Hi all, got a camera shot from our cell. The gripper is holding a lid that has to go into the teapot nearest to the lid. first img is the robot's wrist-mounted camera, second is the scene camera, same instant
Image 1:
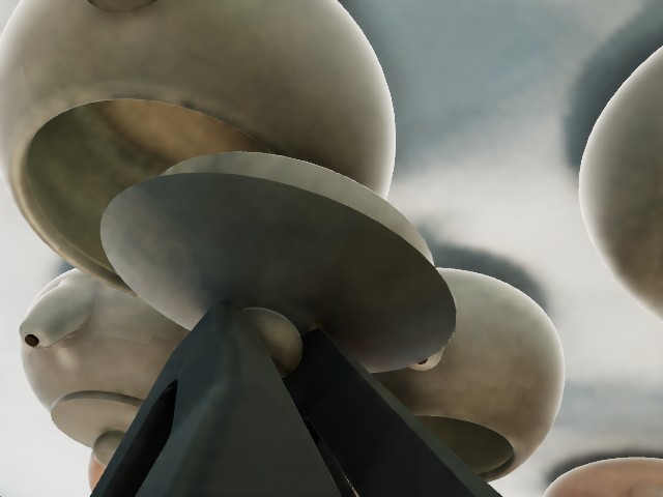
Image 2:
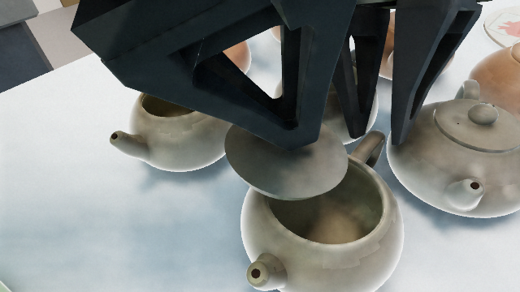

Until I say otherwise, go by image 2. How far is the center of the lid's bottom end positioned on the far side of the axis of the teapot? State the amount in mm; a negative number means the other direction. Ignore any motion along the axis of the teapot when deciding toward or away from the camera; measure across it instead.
12
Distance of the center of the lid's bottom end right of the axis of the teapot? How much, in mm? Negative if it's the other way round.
-20
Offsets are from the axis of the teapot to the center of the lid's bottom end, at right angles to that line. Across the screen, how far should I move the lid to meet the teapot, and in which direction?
20 mm to the right
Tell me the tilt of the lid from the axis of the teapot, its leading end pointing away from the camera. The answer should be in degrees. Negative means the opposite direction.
-3
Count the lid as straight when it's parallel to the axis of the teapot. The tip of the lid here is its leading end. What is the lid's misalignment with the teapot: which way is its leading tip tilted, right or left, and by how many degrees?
Left, 10 degrees
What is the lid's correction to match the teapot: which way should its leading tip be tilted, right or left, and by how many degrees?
Right, 10 degrees
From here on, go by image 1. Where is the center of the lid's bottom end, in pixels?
(288, 254)
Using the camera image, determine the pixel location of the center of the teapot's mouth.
(170, 221)
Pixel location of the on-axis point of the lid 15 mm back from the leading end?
(263, 331)
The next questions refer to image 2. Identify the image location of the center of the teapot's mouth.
(323, 191)
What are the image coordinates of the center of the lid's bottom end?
(283, 159)
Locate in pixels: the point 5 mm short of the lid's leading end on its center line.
(285, 152)
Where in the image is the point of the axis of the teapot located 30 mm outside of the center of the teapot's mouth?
(330, 146)
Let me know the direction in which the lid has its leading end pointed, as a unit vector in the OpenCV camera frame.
[-0.12, 0.72, 0.69]
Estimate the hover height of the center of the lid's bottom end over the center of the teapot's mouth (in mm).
7 mm
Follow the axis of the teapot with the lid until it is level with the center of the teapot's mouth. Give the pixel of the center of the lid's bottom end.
(283, 168)
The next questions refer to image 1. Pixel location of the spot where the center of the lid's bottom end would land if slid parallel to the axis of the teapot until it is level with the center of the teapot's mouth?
(294, 225)
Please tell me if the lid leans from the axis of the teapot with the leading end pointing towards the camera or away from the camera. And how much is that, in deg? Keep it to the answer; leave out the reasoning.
Towards, 9°
